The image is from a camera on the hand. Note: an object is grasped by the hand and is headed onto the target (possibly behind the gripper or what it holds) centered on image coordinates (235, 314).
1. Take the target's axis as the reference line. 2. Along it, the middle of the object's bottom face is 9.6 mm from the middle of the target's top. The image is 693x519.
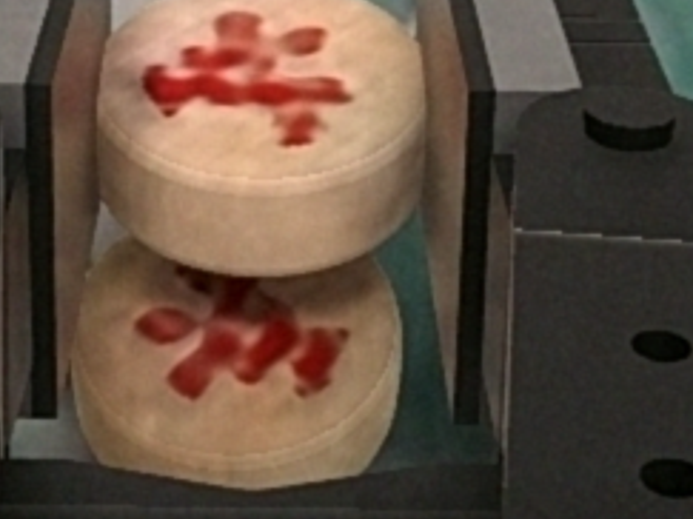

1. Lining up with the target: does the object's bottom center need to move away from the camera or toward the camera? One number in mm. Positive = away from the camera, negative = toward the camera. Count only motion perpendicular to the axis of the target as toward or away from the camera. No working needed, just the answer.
-5.5
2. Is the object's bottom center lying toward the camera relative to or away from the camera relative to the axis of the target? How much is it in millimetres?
Away, 5.5 mm
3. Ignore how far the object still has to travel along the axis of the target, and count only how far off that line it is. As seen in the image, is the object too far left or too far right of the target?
Too far right
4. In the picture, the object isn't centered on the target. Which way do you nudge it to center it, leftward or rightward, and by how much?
Leftward, 1.9 mm
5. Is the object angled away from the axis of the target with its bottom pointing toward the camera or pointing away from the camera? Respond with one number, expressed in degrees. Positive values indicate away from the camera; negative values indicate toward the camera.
-9
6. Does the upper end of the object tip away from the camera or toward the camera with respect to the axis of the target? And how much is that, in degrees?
Away, 9°
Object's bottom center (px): (261, 171)
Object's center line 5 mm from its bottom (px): (262, 117)
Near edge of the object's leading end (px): (262, 286)
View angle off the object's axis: 51°
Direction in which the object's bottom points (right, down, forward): [-0.02, 0.86, 0.51]
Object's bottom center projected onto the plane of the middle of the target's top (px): (261, 256)
